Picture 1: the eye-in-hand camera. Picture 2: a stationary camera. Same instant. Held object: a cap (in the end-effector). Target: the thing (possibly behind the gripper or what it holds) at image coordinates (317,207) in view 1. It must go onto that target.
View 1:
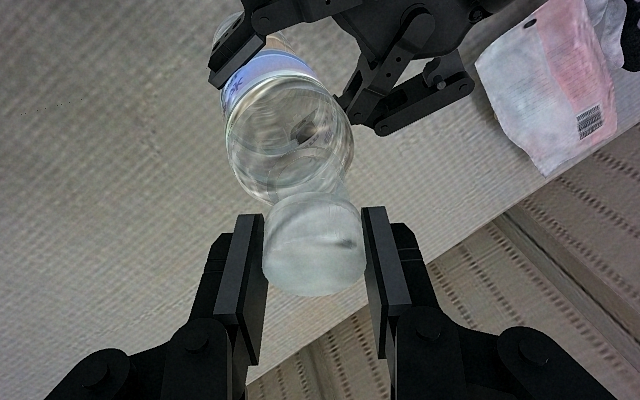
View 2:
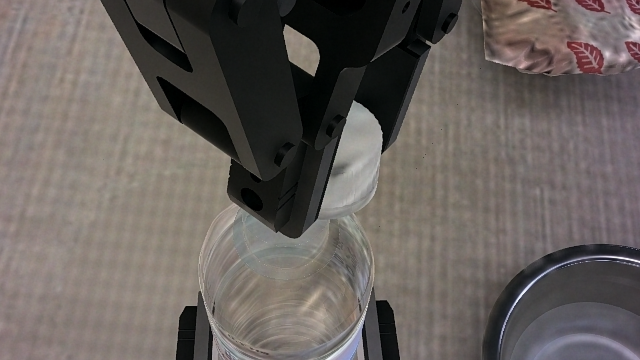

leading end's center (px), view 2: (318, 175)
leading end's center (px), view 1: (313, 226)

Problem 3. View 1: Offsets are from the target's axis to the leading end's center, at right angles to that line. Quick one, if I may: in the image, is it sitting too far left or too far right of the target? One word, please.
left

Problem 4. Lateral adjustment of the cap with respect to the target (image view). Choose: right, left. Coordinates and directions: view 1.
Right
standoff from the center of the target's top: 17 mm

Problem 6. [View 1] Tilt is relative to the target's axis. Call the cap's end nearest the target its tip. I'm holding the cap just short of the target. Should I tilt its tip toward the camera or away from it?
Away from the camera.

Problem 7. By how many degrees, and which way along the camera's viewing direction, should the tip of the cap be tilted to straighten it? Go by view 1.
6° away from the camera
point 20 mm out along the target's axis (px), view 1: (332, 244)

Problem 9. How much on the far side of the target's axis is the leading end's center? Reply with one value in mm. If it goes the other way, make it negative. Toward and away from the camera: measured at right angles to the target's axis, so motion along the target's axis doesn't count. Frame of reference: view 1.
-8

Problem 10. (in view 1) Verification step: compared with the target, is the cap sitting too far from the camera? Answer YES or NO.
NO

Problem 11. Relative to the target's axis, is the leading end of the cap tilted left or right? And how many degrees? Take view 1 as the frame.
right, 14 deg

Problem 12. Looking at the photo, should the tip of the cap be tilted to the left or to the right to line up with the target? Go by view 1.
To the left.
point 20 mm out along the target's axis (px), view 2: (286, 170)
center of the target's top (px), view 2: (286, 205)
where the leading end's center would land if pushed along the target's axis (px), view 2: (316, 205)
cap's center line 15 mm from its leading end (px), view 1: (315, 266)
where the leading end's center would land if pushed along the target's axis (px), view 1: (301, 195)
